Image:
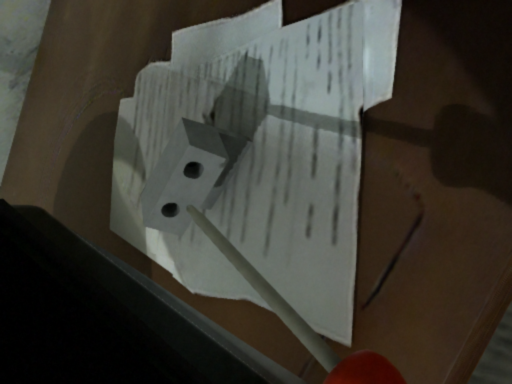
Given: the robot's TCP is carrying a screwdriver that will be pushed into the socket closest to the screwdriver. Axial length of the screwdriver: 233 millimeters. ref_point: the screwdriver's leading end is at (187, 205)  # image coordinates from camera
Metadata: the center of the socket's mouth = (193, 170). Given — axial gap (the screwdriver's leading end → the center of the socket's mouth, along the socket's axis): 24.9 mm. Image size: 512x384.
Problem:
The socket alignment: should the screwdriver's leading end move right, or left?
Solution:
right

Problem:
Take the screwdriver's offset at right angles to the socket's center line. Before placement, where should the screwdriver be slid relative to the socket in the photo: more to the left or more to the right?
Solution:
It should be slid more to the right.

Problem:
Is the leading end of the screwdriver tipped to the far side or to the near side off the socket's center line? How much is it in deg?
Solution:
far side, 6 deg

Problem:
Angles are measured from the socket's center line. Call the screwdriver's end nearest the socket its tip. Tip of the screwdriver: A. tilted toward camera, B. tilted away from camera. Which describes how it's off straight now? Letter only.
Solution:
B

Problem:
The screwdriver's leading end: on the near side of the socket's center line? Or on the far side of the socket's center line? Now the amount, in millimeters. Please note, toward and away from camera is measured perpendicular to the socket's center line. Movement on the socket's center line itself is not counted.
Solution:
far side, 4 mm

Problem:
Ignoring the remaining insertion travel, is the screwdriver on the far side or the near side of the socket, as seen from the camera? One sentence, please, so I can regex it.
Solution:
It is on the far side.

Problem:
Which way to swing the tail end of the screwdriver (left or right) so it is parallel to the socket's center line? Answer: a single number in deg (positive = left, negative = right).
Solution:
16

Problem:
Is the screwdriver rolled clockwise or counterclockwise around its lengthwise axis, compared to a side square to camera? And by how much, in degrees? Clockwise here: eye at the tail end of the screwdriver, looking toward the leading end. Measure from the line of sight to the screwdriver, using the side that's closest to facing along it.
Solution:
Unclear from this view: probably between 7 deg clockwise and 23 deg counterclockwise. I'd look again from closer, or from another side.
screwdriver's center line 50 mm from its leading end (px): (233, 254)
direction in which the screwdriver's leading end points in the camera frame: [-0.50, -0.39, 0.77]
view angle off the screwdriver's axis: 35 deg
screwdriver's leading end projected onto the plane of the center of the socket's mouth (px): (181, 178)
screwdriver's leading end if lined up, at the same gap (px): (201, 196)
